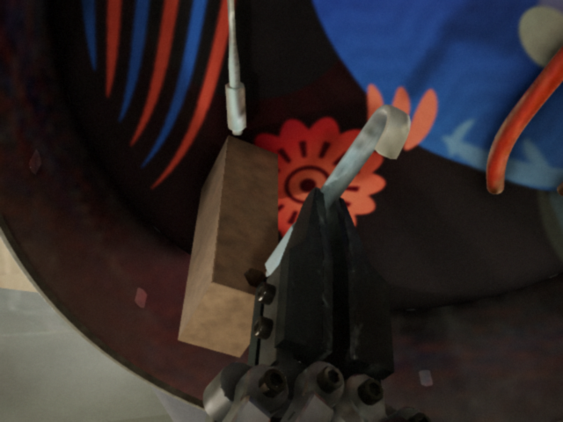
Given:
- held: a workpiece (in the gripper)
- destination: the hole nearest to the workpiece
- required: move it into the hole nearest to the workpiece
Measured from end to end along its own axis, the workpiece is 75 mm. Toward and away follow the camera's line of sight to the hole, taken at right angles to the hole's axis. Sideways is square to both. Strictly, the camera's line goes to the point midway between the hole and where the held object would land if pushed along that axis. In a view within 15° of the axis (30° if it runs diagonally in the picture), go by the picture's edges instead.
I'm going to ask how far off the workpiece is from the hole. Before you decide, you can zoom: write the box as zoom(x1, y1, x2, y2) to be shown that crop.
zoom(210, 230, 310, 330)
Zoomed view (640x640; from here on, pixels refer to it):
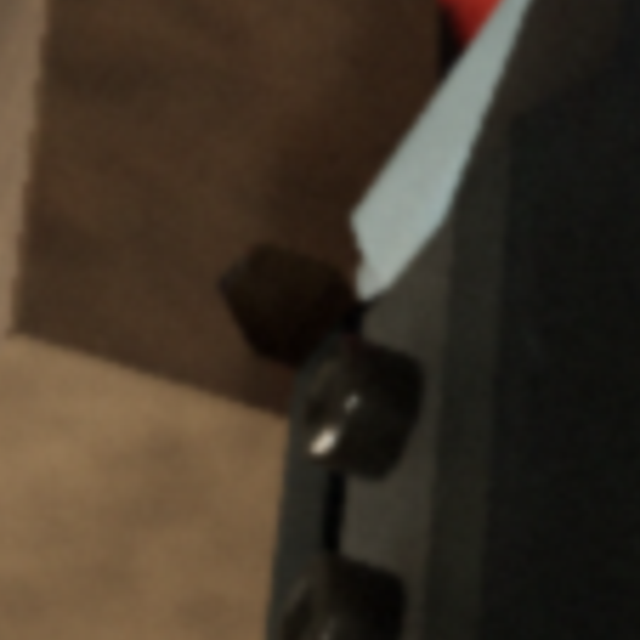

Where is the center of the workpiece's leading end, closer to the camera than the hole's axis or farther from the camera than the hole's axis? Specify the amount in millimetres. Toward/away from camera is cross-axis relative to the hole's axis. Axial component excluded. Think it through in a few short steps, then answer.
Leading end at (389, 297), hole at (296, 309)
Gap along the axis ≈ 8.8 mm
Pushed straight in, it lands at (319, 400)
Its miss has a component of 61.9 px closer to the camera
Scale that way ≈ 12.53 px/mm
Offset = 61.9 / 12.53 = 4.9 mm
=> 4.9 mm closer
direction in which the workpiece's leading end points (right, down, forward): [-0.46, 0.68, 0.57]
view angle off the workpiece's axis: 50°
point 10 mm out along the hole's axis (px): (373, 193)
